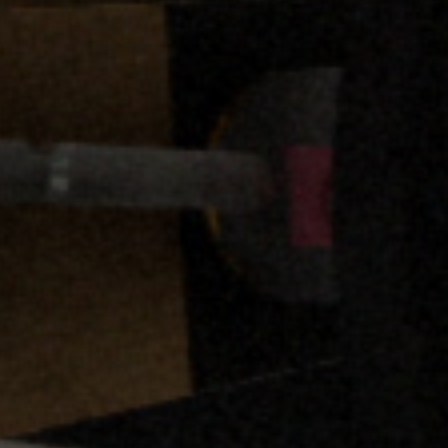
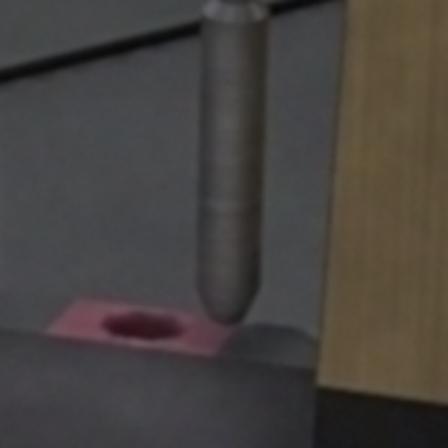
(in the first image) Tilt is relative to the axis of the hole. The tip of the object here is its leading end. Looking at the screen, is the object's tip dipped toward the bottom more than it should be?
Yes
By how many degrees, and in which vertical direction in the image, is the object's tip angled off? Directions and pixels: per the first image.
7.3° down
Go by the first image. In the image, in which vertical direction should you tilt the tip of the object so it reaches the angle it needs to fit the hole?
Up
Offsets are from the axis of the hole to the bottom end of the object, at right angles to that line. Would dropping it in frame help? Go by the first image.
Yes
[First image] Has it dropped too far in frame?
No
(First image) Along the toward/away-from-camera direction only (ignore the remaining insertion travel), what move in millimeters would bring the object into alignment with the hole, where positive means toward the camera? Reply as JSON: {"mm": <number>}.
{"mm": 8}
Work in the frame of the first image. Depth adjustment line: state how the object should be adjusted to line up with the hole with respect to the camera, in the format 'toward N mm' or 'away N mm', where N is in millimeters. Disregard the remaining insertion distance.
toward 8 mm
